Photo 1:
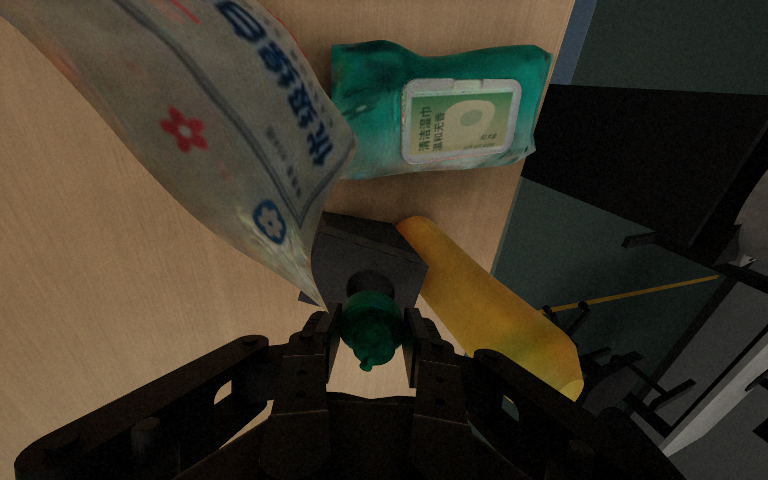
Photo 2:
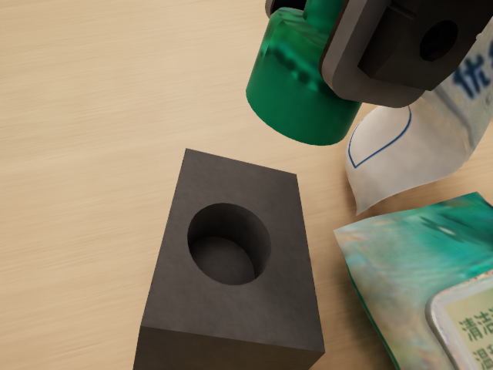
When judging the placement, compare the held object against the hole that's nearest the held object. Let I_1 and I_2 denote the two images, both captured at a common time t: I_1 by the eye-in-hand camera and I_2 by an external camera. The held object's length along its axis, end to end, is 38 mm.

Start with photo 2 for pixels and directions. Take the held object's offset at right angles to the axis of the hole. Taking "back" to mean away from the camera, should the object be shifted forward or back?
forward
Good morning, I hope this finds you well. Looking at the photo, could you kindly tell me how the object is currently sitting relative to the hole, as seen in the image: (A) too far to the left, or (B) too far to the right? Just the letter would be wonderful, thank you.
B
